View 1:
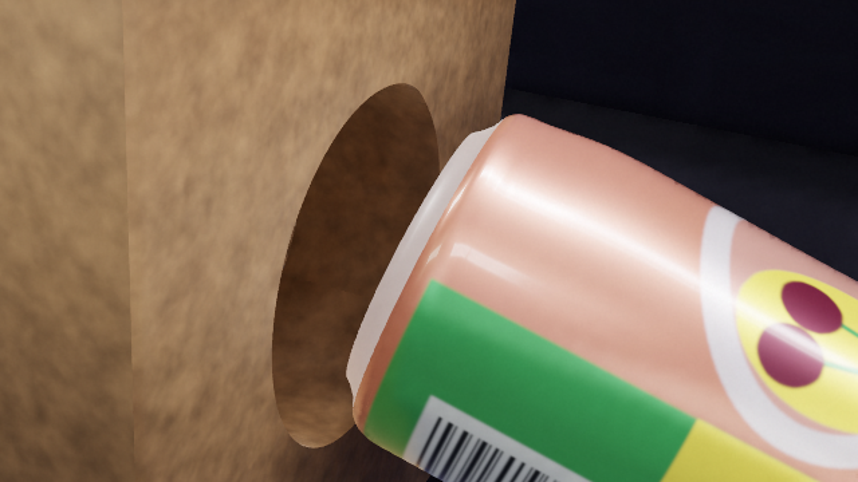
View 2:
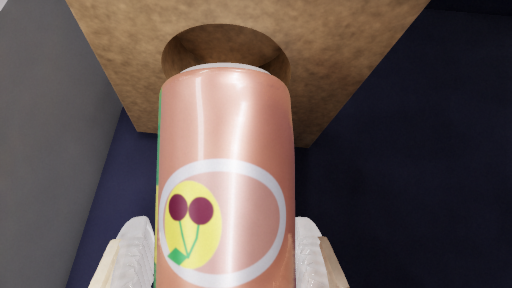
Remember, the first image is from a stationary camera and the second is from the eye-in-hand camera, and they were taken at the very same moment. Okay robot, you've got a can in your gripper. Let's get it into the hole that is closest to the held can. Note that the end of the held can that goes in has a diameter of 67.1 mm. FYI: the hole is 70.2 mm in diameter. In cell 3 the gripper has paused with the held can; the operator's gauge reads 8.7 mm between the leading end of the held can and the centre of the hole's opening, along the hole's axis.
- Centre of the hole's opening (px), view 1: (368, 266)
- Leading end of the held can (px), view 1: (413, 254)
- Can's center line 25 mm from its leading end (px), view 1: (533, 318)
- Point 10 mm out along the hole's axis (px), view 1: (416, 279)
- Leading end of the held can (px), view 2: (227, 83)
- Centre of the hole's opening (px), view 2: (227, 75)
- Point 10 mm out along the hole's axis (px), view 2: (226, 90)
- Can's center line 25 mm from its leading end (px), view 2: (227, 130)
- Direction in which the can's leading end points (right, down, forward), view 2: [-0.01, -0.99, 0.13]
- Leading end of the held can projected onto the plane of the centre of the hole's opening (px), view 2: (228, 70)
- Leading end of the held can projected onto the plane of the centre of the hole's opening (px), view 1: (371, 243)

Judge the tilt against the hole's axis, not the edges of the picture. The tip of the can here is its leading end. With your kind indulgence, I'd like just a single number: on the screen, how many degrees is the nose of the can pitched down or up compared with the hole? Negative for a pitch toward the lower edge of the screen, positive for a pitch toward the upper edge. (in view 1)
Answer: +13°

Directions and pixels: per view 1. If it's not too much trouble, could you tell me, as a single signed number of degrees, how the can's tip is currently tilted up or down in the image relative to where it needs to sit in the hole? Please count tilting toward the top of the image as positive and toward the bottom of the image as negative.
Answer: +13°

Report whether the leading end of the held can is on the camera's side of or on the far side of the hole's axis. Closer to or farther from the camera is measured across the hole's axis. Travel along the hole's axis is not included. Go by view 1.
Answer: Camera's side

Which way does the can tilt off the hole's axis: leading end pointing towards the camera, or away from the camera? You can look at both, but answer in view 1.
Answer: Towards

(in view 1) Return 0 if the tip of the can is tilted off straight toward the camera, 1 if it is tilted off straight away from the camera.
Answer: 0
